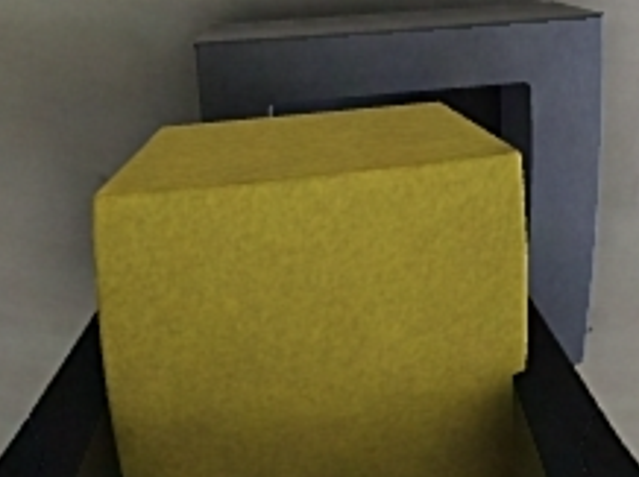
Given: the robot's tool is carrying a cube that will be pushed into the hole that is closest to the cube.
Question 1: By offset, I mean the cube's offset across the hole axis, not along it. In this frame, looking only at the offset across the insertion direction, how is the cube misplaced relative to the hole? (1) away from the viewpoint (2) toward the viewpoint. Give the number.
2
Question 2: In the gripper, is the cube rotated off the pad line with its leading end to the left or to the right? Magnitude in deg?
Left, 3 degrees
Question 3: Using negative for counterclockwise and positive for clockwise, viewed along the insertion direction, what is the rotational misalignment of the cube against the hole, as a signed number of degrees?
-2°
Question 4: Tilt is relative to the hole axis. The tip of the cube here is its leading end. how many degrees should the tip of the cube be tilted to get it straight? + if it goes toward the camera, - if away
+5°
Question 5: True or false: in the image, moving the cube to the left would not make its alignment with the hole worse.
False
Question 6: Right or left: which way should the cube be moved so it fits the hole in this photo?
right
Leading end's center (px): [310, 250]
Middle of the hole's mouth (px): [404, 218]
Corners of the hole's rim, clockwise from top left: [262, 101], [532, 80], [524, 314], [280, 338]
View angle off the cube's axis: 19 degrees
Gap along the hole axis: 23.6 mm
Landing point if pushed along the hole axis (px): [308, 210]
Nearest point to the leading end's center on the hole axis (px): [420, 258]
